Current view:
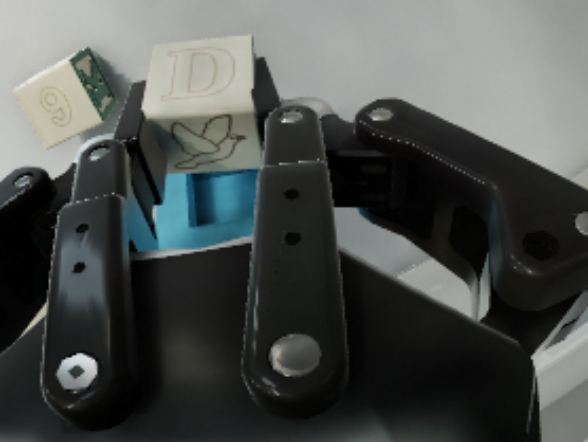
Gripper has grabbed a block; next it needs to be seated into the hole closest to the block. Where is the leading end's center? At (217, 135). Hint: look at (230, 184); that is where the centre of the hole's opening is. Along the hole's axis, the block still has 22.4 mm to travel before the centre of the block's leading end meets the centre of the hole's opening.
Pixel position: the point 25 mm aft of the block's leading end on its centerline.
(202, 83)
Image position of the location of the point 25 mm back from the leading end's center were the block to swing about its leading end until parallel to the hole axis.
(200, 77)
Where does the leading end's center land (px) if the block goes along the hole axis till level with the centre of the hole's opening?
(229, 177)
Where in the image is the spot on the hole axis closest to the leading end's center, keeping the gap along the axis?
(218, 142)
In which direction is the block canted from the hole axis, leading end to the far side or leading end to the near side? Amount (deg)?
Far side, 6°
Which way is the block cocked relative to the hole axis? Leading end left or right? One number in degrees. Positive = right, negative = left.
0
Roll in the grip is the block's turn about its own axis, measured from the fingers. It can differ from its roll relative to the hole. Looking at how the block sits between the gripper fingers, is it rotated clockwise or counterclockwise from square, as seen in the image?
Clockwise
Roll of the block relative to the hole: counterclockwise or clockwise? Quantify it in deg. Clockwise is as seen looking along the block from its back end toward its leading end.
Clockwise, 8°
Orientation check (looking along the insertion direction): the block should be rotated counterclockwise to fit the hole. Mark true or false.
True
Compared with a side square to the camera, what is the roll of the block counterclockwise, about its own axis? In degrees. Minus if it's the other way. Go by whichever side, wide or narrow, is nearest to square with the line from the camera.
-14
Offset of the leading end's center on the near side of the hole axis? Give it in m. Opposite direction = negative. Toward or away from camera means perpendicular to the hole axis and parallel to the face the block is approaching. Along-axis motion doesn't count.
-0.0033
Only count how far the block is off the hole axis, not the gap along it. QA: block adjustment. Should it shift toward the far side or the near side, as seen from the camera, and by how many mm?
Near side, 3.3 mm
